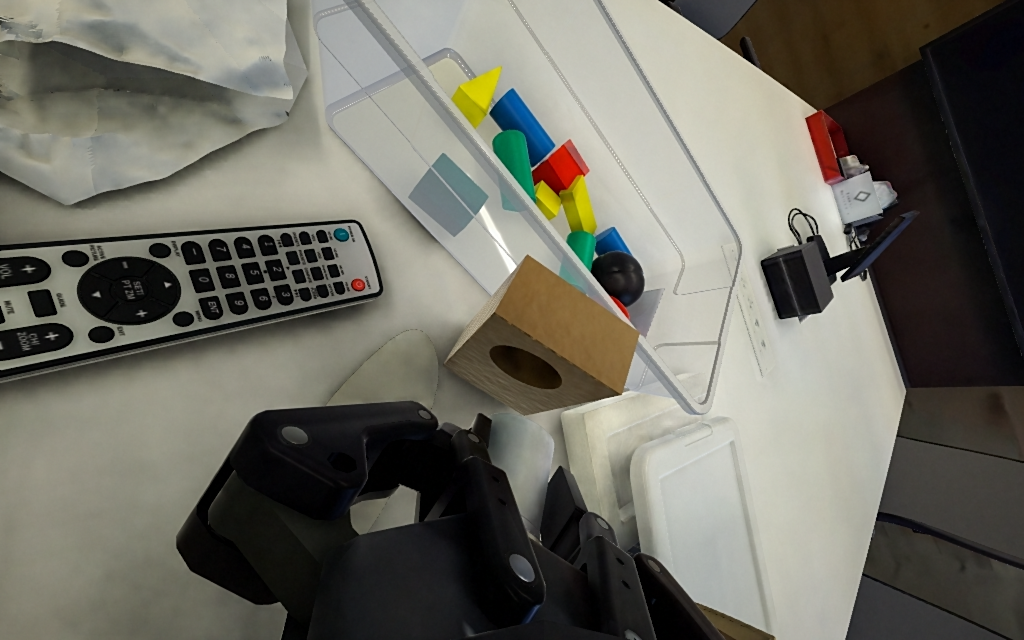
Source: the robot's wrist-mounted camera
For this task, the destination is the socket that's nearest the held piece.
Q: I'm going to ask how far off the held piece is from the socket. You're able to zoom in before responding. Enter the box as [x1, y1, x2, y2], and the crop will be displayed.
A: [460, 310, 680, 530]
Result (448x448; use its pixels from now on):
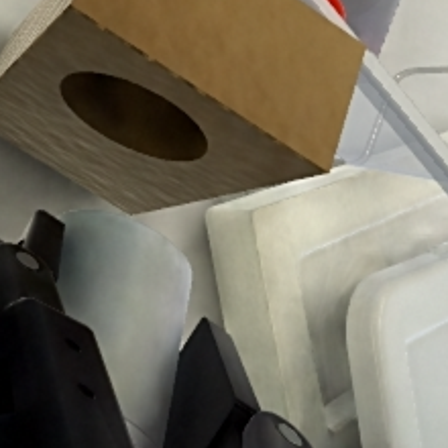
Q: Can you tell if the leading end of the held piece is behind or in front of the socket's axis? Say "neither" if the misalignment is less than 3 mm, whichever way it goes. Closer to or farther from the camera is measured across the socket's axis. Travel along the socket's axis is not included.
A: behind
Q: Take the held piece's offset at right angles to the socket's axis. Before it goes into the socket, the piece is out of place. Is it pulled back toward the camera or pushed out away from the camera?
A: Pushed out
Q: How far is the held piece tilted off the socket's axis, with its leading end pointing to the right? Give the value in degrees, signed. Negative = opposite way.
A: -3
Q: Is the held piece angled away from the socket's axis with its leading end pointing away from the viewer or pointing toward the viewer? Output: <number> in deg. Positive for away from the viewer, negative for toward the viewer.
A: 14
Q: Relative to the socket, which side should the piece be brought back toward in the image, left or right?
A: Left
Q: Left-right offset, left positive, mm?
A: -11.3 mm
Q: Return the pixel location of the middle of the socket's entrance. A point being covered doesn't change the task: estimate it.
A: (131, 119)
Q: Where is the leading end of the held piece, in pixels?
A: (120, 253)
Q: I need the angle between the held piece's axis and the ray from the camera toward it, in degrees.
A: 63
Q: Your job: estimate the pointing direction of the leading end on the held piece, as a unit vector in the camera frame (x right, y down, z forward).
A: [0.33, -0.65, 0.69]
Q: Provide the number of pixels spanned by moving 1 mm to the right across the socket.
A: 3.8
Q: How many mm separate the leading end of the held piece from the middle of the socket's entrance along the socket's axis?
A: 31.9 mm
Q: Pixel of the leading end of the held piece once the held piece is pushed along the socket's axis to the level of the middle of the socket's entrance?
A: (167, 142)
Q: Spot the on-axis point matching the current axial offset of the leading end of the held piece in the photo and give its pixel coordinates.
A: (80, 229)
